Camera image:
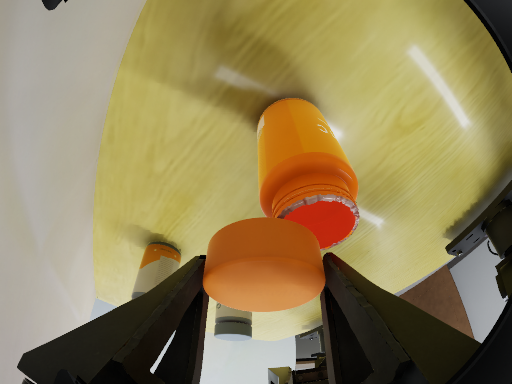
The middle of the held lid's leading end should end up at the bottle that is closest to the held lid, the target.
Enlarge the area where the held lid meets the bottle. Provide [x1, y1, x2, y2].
[80, 60, 390, 370]
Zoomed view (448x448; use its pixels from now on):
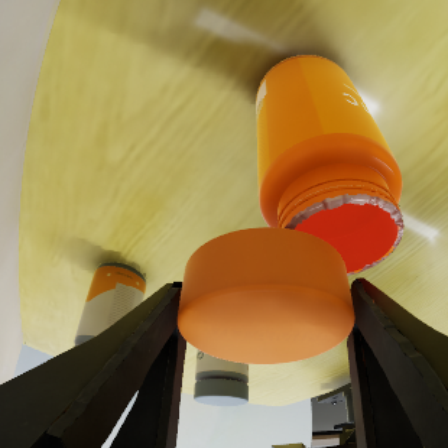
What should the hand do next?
Tilt the held lid's rear end 3° away from the camera, pivoting on its leading end. Move the held lid 25.5 mm right and 4.9 mm towards the camera. Then slide it straight on.
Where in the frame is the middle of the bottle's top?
(343, 243)
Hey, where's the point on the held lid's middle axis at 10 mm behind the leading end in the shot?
(265, 309)
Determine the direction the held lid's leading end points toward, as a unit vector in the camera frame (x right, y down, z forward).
[0.01, -0.64, 0.77]
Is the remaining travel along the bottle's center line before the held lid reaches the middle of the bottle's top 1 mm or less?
no
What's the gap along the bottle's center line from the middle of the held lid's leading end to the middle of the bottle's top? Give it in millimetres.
7.3 mm
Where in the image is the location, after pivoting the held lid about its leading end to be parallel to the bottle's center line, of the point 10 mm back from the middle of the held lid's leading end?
(266, 310)
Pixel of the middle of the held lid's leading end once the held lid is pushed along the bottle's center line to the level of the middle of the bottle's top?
(264, 263)
